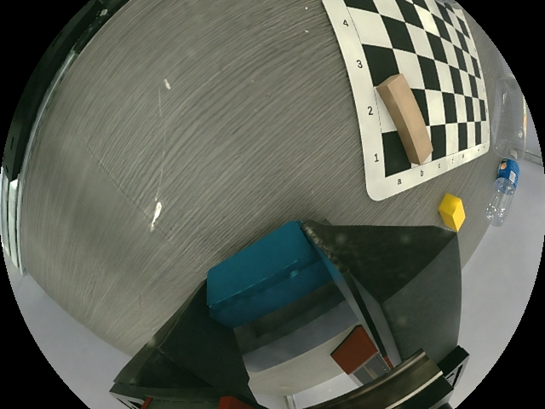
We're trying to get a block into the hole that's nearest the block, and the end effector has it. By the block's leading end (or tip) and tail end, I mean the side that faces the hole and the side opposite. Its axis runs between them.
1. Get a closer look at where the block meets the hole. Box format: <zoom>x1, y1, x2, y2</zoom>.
<zoom>170, 200, 360, 390</zoom>
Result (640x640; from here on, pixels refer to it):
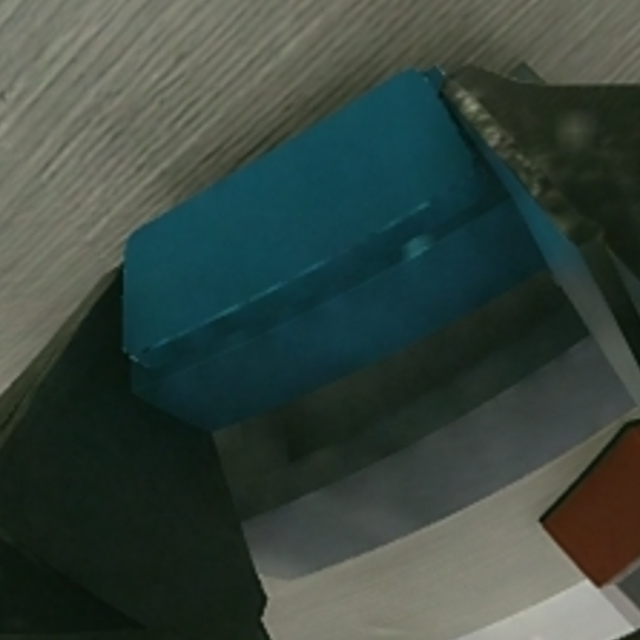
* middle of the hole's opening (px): (373, 337)
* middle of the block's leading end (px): (350, 287)
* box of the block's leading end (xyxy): [195, 135, 559, 434]
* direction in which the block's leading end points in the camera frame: [0.48, 0.72, 0.50]
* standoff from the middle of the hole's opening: 12.9 mm
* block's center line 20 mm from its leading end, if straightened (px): (274, 222)
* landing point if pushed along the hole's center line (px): (391, 320)
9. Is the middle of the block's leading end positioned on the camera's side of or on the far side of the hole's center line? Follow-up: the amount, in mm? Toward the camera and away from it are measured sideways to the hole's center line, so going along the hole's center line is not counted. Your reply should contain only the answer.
camera's side, 0.9 mm
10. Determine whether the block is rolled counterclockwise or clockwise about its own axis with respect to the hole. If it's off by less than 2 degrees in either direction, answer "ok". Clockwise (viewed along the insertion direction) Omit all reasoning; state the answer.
ok
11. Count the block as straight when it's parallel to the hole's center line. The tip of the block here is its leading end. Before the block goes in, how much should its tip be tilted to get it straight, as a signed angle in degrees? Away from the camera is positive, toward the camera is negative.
-8.5°
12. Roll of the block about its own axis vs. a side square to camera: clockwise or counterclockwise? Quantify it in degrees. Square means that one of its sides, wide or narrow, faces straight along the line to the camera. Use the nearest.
clockwise, 23.3 degrees
